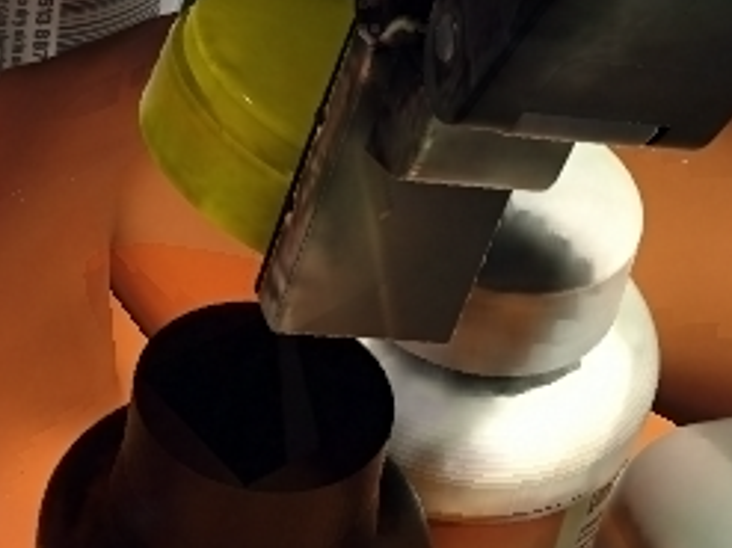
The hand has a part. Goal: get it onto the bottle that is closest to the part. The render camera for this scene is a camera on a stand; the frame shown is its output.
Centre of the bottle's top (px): (264, 394)
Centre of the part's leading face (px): (303, 174)
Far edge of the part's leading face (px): (311, 87)
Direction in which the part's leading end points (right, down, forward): [-0.45, 0.74, 0.50]
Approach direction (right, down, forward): [-0.17, 0.70, 0.70]
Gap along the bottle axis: 35.2 mm
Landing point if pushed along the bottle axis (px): (262, 389)
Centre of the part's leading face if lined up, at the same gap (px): (306, 178)
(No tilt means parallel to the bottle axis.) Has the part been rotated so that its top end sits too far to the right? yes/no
yes
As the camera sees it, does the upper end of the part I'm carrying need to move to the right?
No
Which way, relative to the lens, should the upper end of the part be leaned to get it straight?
Toward the lens
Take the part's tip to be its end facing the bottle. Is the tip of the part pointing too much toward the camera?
Yes
